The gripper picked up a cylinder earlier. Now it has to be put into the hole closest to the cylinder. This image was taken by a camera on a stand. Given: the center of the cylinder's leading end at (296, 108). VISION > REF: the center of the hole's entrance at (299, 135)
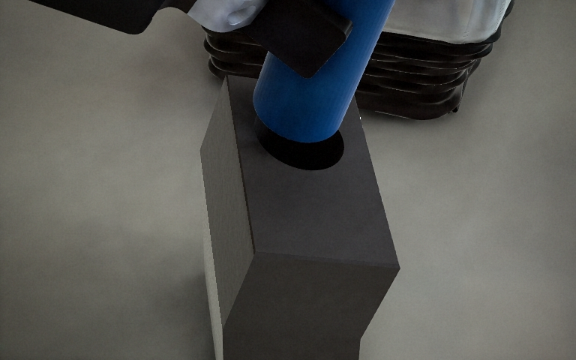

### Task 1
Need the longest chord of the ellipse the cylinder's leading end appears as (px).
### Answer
92 px
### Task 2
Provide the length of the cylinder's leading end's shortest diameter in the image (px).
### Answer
64 px
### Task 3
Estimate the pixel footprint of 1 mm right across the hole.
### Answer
3.2
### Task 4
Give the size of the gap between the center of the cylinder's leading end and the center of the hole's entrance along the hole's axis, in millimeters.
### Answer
9.0 mm
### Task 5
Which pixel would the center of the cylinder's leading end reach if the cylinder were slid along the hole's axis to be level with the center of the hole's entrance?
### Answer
(288, 129)
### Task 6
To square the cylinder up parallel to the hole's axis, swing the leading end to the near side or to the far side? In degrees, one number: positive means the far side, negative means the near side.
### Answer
-4
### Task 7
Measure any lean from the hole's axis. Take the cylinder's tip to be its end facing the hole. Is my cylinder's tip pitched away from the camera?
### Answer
Yes.
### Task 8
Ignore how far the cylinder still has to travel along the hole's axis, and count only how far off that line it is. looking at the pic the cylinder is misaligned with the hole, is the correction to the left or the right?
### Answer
to the right
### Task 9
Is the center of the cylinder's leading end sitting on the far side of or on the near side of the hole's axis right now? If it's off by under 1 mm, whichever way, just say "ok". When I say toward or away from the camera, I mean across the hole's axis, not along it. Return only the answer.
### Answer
ok
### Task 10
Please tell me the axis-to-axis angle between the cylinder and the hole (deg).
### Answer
4 degrees
